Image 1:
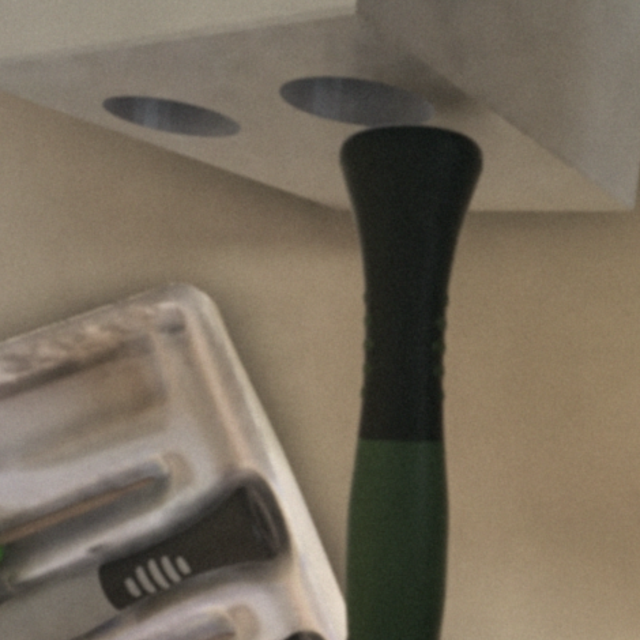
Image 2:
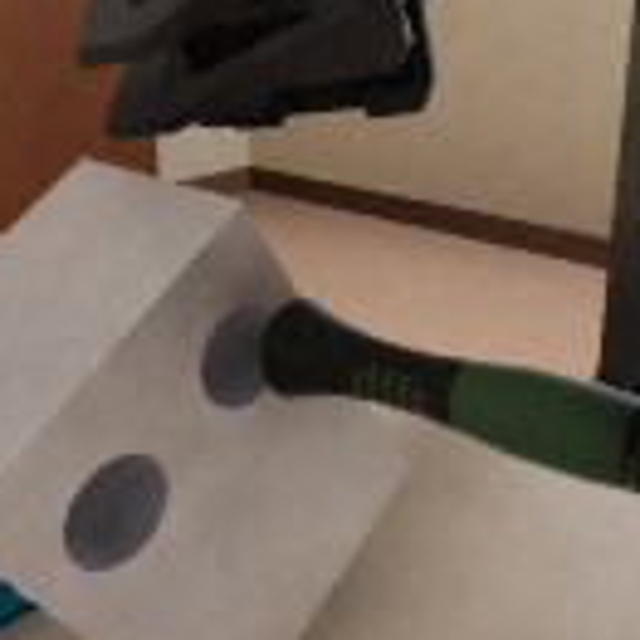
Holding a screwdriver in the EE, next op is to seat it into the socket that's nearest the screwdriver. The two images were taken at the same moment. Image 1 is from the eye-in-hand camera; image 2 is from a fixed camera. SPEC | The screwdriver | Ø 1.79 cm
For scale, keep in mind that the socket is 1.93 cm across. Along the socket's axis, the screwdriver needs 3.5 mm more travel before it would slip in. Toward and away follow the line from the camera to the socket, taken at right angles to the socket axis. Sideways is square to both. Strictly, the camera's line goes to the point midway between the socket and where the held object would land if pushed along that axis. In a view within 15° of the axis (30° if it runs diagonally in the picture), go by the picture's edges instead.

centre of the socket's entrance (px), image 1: (357, 103)
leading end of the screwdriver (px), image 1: (411, 138)
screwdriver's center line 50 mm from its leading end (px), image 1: (397, 537)
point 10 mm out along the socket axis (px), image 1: (349, 187)
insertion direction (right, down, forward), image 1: [0.11, -0.98, -0.15]
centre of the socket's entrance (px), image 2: (244, 356)
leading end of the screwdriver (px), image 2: (287, 344)
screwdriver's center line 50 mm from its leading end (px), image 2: (547, 419)
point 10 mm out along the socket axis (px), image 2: (283, 373)
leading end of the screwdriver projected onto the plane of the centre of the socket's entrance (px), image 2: (274, 339)
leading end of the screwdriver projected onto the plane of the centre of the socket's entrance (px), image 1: (414, 108)
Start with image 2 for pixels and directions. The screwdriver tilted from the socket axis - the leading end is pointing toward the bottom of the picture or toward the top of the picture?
down
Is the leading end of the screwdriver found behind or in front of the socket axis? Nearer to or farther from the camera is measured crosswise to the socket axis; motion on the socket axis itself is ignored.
behind
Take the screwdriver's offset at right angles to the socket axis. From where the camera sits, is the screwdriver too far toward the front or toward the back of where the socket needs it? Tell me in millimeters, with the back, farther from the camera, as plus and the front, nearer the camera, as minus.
+5.3 mm
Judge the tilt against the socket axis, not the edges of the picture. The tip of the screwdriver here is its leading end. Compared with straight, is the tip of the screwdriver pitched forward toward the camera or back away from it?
The tip is pitched forward toward the camera.
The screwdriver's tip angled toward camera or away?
toward
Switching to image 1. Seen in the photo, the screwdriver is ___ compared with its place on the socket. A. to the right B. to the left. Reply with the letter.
A
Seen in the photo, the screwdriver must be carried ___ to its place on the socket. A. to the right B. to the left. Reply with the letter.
B
